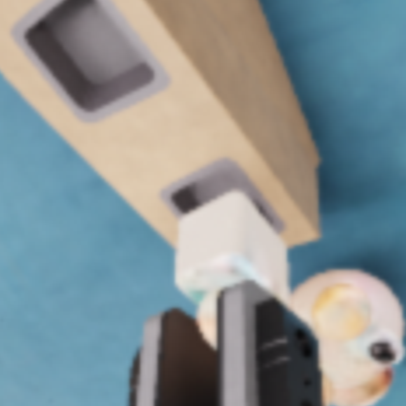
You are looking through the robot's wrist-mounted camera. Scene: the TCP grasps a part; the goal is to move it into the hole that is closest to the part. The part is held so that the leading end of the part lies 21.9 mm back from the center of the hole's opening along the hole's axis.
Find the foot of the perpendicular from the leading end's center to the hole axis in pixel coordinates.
(215, 270)
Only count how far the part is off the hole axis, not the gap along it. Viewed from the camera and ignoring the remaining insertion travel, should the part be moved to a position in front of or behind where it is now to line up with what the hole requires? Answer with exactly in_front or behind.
behind
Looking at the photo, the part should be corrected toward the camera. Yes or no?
No
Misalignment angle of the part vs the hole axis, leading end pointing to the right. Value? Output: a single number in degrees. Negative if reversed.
0
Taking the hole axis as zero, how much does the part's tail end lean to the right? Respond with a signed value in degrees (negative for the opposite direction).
0
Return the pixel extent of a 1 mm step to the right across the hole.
3.3
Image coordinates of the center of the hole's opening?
(219, 210)
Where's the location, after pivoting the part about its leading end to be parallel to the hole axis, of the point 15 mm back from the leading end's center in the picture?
(229, 280)
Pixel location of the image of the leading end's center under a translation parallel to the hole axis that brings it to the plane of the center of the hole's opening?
(234, 169)
